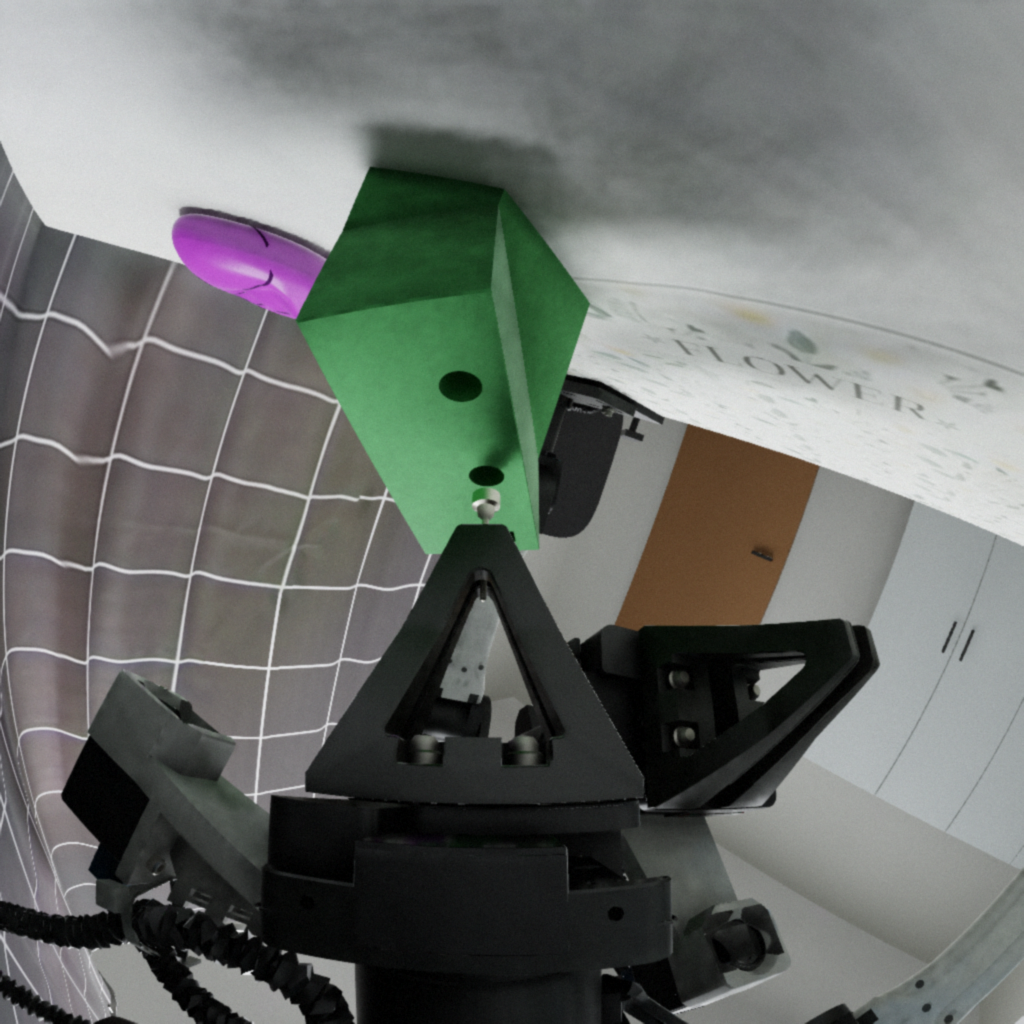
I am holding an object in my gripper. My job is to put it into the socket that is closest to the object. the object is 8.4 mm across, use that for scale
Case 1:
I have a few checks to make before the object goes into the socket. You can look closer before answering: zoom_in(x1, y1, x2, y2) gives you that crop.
zoom_in(440, 440, 540, 540)
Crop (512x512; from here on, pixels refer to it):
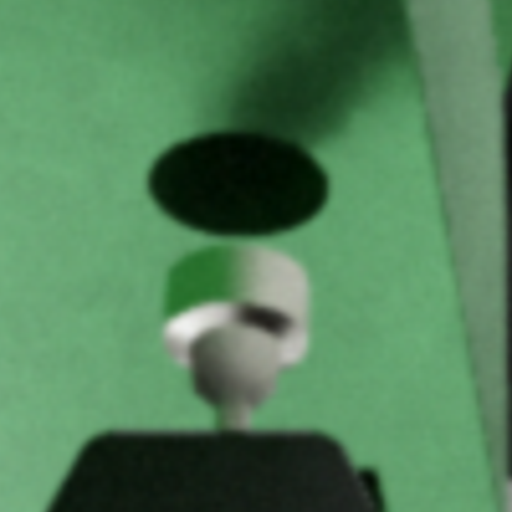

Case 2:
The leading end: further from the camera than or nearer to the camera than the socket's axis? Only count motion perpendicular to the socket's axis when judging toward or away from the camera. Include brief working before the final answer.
Leading end at [237, 284], socket at [238, 186]
Gap along the axis ≈ 8.2 mm
Pushed straight in, it lands at [243, 171]
Its miss has a component of 15.0 px nearer to the camera
Scale that way ≈ 9.53 px/mm
Offset = 15.0 / 9.53 = 1.6 mm
Final answer: nearer
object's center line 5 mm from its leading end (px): [235, 356]
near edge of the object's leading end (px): [239, 244]
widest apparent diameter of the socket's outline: 181 px
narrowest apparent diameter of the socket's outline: 105 px
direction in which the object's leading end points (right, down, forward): [0.00, -0.85, 0.52]
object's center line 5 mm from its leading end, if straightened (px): [234, 356]
